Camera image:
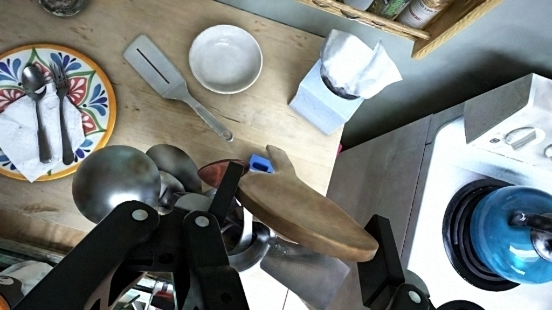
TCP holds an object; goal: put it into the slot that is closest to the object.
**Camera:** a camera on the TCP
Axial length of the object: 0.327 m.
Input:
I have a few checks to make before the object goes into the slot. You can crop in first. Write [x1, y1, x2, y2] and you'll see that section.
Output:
[220, 100, 320, 200]
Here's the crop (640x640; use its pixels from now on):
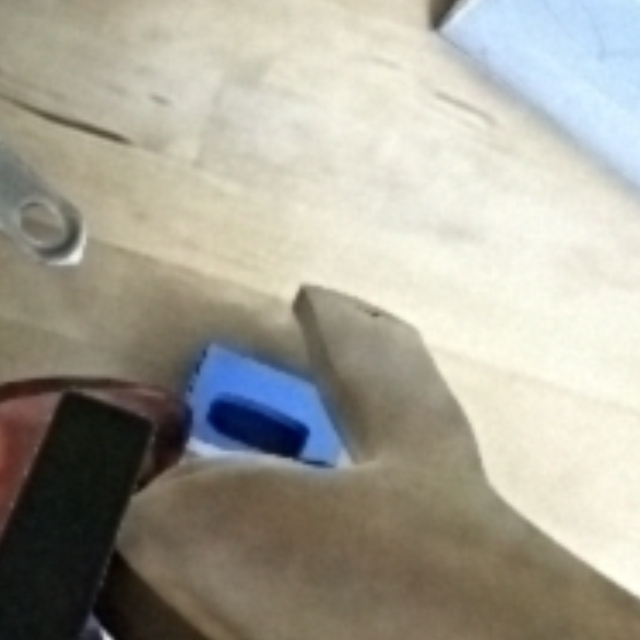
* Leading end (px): (354, 317)
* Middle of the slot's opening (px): (258, 425)
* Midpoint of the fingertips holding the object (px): (534, 623)
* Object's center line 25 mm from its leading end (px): (361, 330)
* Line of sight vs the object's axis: 6°
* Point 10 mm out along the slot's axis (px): (260, 422)
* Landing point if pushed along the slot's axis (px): (256, 424)

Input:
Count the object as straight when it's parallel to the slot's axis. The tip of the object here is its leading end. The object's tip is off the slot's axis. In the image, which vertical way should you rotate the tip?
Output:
Down

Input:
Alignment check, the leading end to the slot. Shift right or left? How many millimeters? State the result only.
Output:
0.6 mm right

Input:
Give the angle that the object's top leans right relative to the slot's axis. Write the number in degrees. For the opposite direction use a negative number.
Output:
-5

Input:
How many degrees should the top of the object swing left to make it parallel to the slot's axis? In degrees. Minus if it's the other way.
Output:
-5
